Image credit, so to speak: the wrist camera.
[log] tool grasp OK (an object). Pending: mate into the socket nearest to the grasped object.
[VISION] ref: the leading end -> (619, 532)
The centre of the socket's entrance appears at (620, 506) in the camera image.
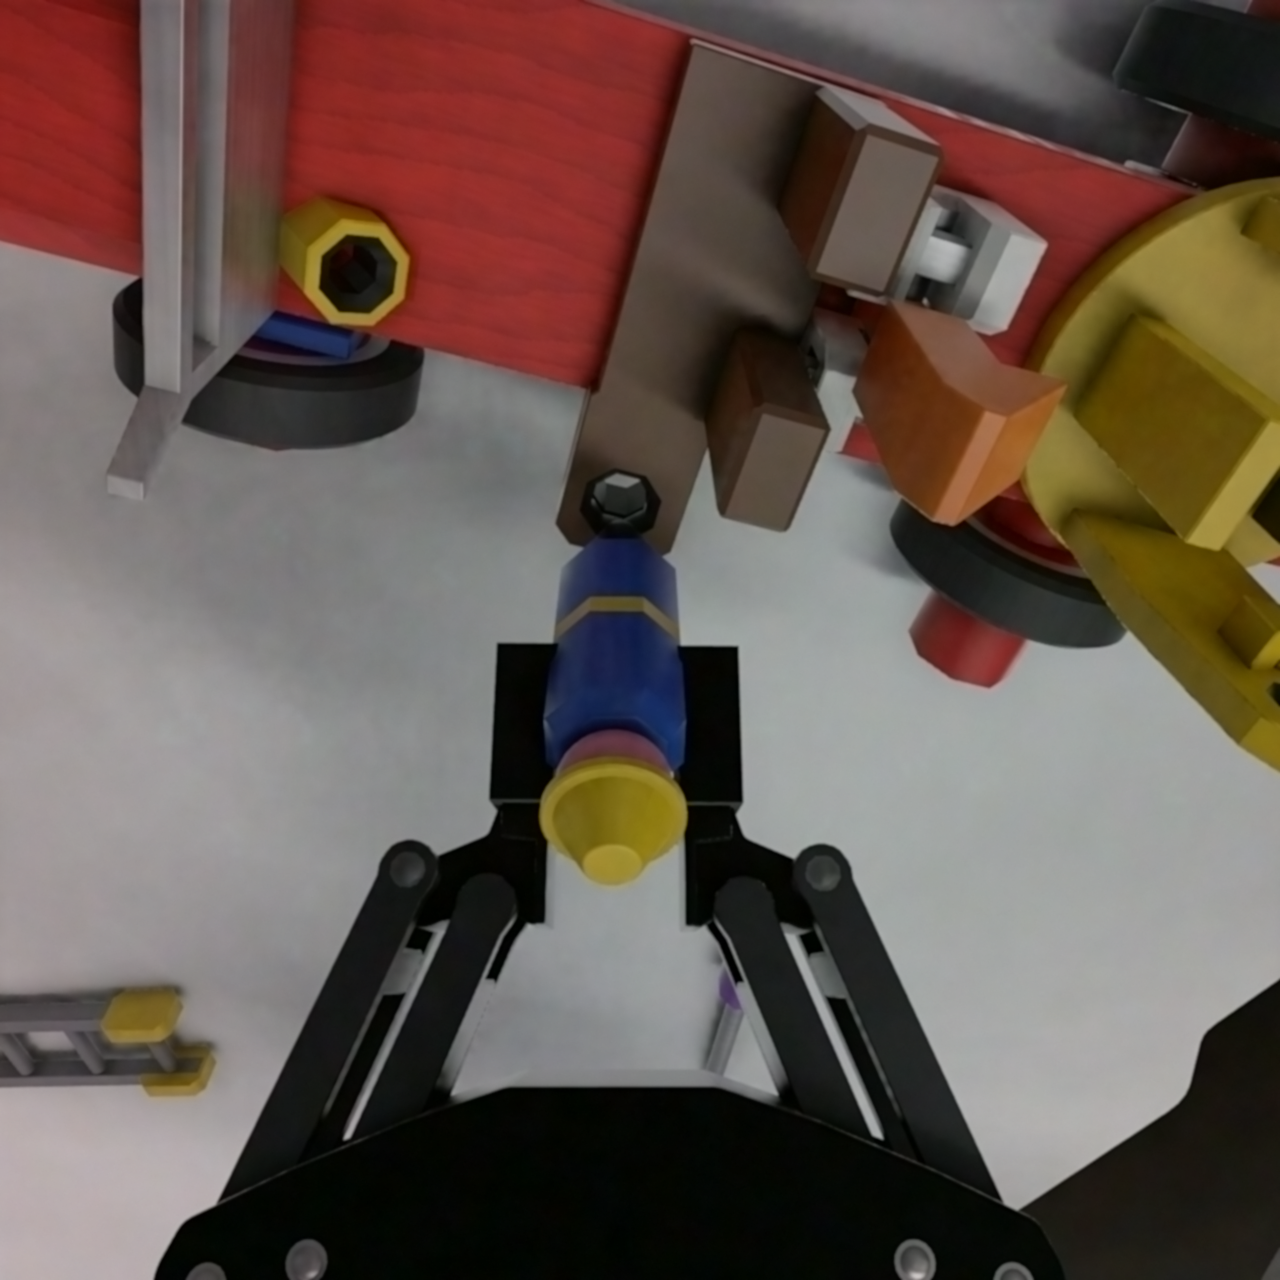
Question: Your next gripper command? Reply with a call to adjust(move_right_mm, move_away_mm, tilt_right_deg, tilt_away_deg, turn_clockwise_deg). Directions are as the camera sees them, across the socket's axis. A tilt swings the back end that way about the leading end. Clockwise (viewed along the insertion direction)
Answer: adjust(-0.1, -3.2, 0, 0, 0)
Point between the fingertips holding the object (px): (617, 656)
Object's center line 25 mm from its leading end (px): (617, 623)
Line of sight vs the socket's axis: 28°
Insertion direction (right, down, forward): [0.00, -0.58, 0.82]
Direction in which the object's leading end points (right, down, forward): [0.00, -0.58, 0.82]
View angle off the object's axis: 29°
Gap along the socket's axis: 2.4 mm
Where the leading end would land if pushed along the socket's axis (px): (620, 524)
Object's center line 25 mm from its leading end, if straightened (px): (617, 623)
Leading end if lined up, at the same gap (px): (620, 513)
